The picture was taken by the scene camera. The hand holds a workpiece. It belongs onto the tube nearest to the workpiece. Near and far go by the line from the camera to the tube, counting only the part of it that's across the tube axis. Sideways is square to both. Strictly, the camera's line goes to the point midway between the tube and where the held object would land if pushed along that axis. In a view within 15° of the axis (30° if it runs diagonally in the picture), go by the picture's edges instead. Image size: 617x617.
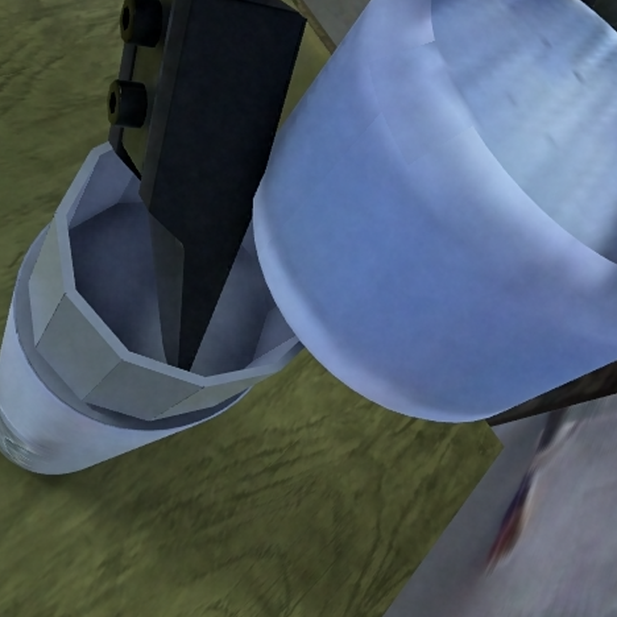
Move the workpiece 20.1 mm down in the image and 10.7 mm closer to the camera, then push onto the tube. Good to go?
No. That move goes the wrong way. Tilt the workpiece's back end 4.5° down in the image and 5.3° closer to the camera, pivoting on its lower end. Move the workpiece 20.1 mm up in the image and 10.7 mm closer to the camera. Then slide it straight on.
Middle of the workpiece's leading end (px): x=415, y=249
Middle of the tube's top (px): x=216, y=241
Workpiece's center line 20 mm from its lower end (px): x=502, y=176
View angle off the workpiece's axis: 45.9°
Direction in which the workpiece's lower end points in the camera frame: [-0.56, 0.50, 0.66]
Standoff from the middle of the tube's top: 24.4 mm
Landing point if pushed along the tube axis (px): x=337, y=298
